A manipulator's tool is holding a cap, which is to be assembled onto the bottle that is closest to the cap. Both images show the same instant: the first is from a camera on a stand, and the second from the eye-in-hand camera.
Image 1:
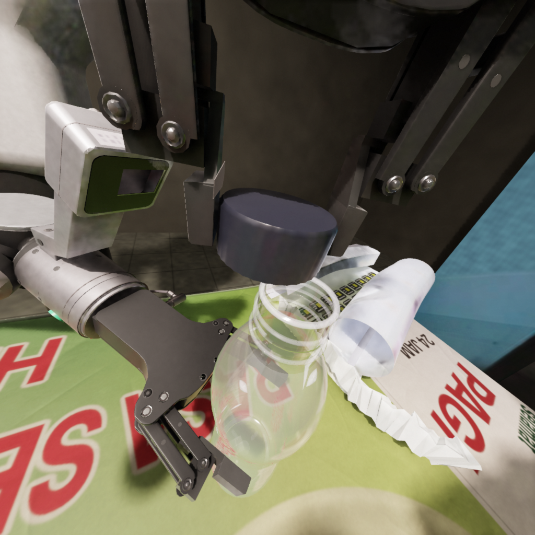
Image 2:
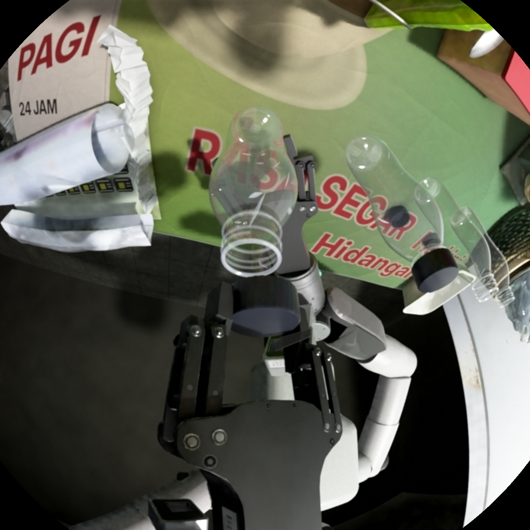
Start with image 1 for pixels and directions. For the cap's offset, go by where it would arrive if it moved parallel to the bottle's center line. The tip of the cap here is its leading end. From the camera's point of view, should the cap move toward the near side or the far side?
Toward the near side.
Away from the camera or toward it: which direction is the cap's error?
Away from the camera.
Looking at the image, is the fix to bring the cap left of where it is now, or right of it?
The fix is to bring it right.
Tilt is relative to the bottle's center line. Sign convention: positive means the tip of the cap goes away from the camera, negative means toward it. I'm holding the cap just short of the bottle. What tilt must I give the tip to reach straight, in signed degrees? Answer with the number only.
-2
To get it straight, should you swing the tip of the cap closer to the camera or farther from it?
closer
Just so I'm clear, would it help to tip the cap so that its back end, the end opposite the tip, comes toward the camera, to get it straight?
No
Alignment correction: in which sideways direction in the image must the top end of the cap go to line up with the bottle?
Left
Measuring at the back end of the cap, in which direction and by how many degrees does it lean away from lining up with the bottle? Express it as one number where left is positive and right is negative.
-2°
